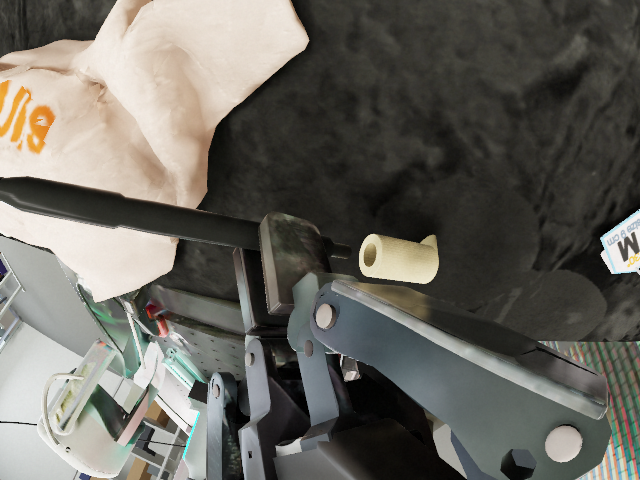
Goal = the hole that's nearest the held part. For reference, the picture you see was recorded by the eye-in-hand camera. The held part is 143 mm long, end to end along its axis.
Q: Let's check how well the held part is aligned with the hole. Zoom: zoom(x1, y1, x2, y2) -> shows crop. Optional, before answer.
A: zoom(300, 210, 400, 310)
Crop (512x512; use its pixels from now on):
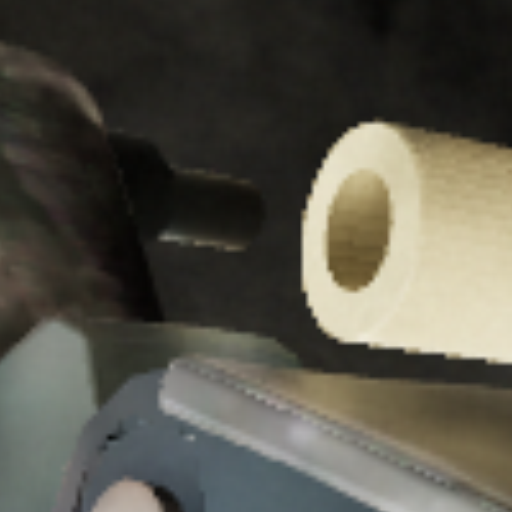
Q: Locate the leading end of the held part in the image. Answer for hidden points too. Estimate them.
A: (239,214)
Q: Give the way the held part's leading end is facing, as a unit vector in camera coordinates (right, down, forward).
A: [0.76, 0.15, 0.63]
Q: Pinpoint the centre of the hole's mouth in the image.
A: (357,230)
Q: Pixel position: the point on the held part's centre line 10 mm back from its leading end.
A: (153,199)
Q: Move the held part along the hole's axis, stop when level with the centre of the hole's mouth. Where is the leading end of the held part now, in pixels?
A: (359,234)
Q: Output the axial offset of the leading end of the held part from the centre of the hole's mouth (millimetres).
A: 12.3 mm
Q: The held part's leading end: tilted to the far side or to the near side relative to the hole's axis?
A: Far side
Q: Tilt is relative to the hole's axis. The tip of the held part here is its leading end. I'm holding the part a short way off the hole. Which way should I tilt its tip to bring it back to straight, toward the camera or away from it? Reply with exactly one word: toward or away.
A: toward
